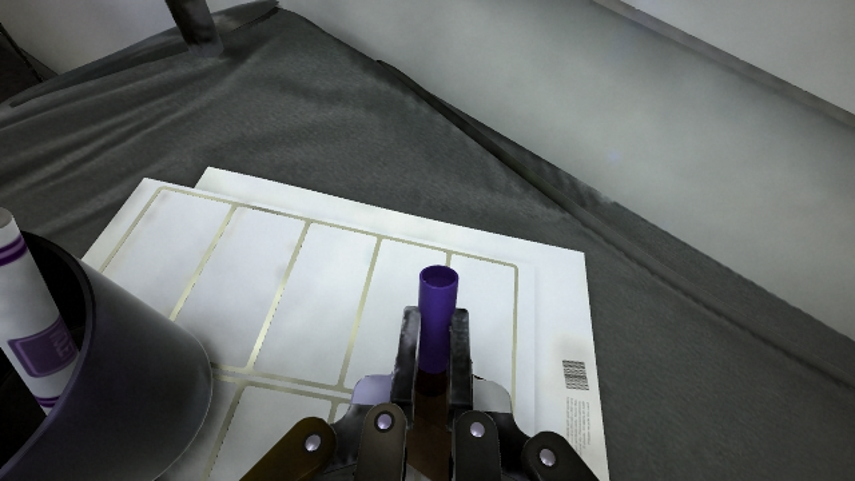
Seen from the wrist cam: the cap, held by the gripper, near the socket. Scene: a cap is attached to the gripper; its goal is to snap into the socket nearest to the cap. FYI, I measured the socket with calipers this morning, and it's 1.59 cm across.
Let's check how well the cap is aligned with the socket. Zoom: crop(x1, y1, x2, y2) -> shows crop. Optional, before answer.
crop(310, 230, 510, 430)
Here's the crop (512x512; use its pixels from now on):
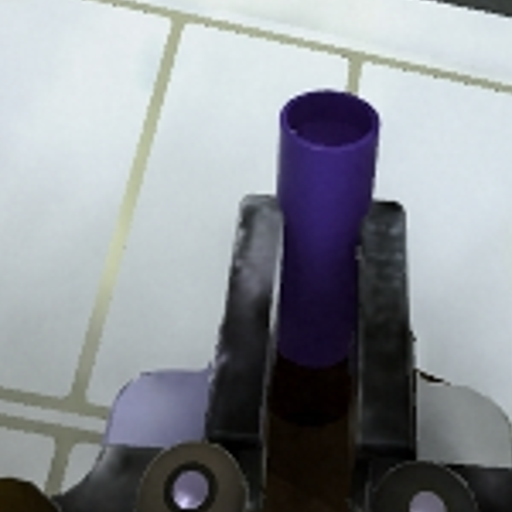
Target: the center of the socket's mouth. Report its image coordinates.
(310, 386)
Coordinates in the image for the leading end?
(314, 331)
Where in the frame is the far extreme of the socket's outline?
(310, 349)
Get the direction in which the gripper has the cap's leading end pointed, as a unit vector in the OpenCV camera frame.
[-0.04, 0.86, 0.51]
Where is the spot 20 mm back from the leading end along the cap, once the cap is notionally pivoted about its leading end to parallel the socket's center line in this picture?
(313, 231)
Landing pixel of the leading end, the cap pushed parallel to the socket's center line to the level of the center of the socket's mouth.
(314, 349)
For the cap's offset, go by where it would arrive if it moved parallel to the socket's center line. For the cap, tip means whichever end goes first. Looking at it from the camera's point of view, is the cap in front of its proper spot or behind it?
behind
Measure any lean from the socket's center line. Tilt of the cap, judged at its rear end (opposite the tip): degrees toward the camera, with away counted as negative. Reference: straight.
8°
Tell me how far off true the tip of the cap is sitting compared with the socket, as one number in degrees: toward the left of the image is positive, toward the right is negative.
3°
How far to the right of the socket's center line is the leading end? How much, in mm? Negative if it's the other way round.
1
